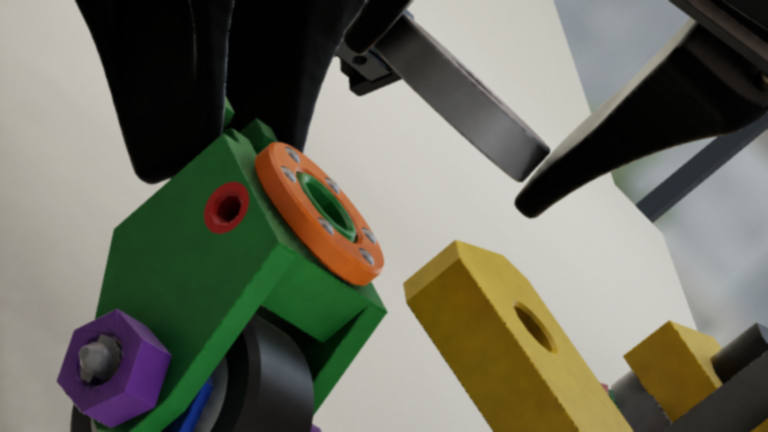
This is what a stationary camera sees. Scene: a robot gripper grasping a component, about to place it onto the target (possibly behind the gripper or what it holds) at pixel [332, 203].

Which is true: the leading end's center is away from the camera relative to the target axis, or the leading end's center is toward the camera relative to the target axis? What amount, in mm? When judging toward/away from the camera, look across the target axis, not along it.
toward, 1.4 mm

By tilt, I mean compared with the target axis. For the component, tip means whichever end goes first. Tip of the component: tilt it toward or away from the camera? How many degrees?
Away, 8°

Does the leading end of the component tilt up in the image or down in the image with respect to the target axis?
down

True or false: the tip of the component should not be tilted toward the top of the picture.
False

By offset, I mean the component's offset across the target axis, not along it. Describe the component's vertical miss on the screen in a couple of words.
Too far down

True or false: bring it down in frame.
False
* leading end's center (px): (446, 114)
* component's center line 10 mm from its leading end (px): (476, 83)
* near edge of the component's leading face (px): (441, 117)
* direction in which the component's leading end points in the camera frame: [-0.68, 0.73, 0.09]
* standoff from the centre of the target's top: 34.7 mm
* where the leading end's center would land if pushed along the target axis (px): (335, 209)
